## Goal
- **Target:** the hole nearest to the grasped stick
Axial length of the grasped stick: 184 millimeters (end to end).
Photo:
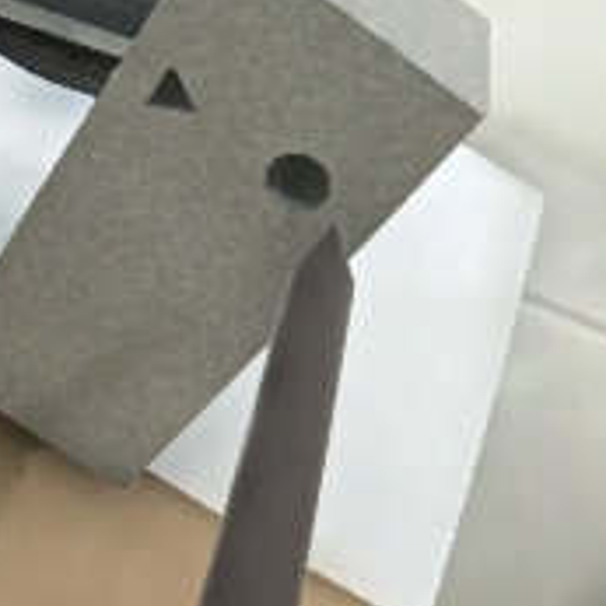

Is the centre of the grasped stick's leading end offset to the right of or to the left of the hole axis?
Right

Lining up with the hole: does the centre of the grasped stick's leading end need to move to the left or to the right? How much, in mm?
Left, 6.8 mm

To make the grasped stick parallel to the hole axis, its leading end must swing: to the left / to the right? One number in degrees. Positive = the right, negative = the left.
2

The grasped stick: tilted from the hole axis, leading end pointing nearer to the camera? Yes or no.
No

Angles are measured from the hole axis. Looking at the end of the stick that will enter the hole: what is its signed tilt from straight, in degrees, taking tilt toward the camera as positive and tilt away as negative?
-3°

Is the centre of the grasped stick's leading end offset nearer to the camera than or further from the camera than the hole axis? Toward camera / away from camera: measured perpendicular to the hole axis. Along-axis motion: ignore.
Nearer

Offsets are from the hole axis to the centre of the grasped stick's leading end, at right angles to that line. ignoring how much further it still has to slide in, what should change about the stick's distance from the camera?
make it farther
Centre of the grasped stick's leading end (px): (334, 226)
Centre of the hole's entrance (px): (297, 182)
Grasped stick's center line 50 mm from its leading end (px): (275, 492)
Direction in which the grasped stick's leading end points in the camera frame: [0.17, -0.48, 0.86]
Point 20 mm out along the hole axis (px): (268, 259)

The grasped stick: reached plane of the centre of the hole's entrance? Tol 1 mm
No
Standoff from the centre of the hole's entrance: 11.5 mm
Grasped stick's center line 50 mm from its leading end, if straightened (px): (252, 507)
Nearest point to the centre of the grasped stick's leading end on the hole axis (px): (281, 224)
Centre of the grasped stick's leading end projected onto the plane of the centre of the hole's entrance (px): (346, 184)
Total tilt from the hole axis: 4°
